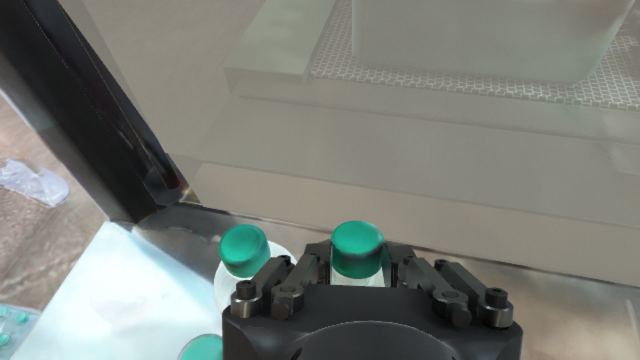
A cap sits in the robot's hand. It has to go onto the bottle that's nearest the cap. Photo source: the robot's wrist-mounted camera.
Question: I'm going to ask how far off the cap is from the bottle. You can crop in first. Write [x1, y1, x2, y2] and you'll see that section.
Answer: [290, 210, 400, 320]
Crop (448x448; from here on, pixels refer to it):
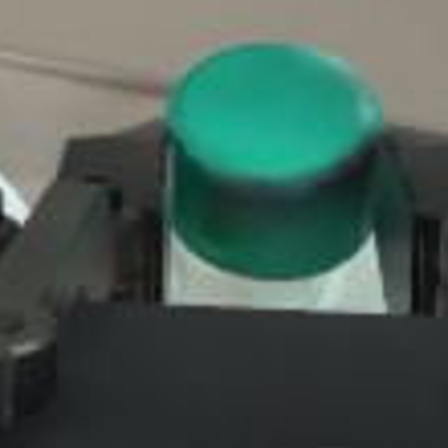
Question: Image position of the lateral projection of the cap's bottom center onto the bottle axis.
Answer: (244, 183)
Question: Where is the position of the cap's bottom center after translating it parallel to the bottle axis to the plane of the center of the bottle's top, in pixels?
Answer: (269, 219)
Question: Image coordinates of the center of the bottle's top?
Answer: (243, 203)
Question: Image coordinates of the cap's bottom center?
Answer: (269, 199)
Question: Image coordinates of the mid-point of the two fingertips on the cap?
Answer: (269, 137)
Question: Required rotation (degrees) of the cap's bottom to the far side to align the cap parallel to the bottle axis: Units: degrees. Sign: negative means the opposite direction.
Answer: 15
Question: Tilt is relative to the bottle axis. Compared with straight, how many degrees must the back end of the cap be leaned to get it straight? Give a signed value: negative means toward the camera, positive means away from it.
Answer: -15°
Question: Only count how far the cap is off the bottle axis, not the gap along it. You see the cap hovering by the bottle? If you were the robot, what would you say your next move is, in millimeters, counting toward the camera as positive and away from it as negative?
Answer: -2.4 mm
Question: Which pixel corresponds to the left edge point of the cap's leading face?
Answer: (162, 193)
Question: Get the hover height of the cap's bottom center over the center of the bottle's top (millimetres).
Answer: 6.1 mm
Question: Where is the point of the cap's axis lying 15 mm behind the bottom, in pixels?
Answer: (274, 123)
